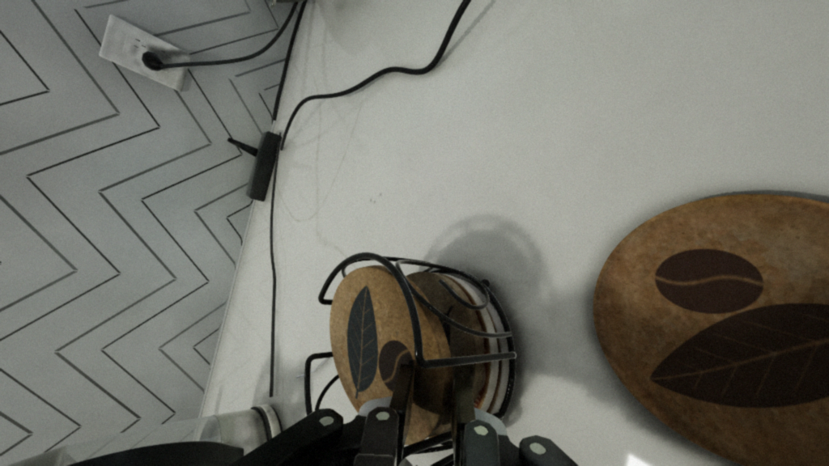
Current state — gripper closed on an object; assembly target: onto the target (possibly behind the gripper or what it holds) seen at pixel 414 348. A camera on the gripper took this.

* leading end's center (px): (386, 348)
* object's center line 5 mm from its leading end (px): (379, 351)
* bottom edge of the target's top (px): (418, 437)
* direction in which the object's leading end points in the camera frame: [0.69, -0.07, 0.72]
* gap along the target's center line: 26.1 mm
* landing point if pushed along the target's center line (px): (419, 347)
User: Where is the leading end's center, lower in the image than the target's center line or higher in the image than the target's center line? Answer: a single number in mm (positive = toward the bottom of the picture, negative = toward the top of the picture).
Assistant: -0.6
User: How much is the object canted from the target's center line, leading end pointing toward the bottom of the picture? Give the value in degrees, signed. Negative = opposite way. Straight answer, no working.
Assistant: -16
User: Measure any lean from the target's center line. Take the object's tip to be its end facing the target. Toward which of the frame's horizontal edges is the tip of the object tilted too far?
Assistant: Toward the top edge
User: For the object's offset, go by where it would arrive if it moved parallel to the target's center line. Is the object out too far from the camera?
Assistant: No
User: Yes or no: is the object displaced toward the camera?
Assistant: Yes
